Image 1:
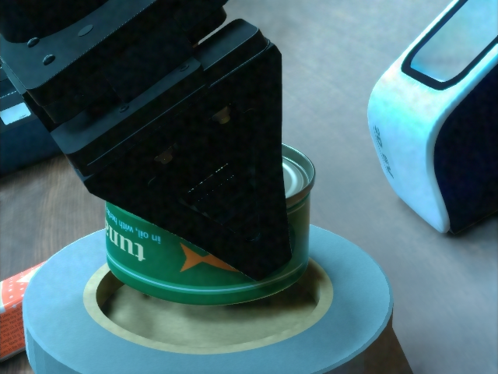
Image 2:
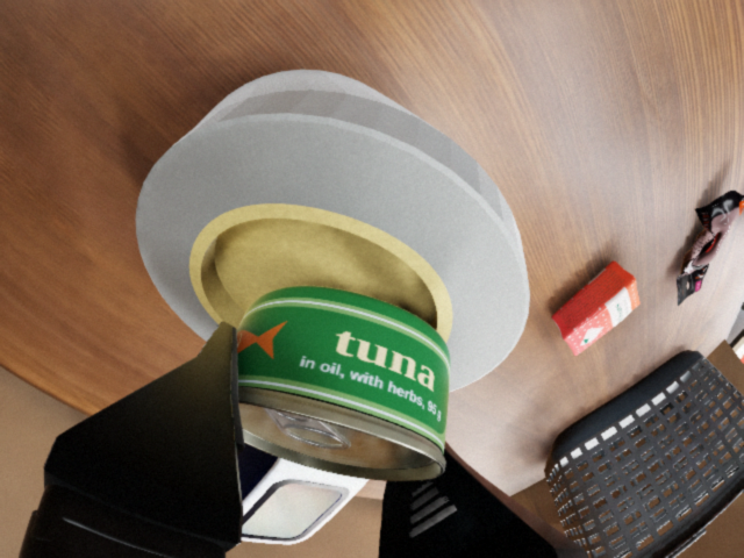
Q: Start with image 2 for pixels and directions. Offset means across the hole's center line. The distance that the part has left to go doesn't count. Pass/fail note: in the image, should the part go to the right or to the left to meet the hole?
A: To the left
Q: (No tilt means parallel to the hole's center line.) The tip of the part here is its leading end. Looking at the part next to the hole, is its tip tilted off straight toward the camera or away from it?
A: Its tip is tilted off toward the camera.
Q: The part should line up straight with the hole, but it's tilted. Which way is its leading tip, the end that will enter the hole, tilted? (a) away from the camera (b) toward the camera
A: b
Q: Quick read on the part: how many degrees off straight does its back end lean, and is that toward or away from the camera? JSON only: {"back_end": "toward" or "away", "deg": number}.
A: {"back_end": "away", "deg": 1.6}
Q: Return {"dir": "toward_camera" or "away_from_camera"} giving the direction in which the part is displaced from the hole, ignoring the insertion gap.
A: {"dir": "away_from_camera"}
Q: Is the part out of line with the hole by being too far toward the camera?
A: No
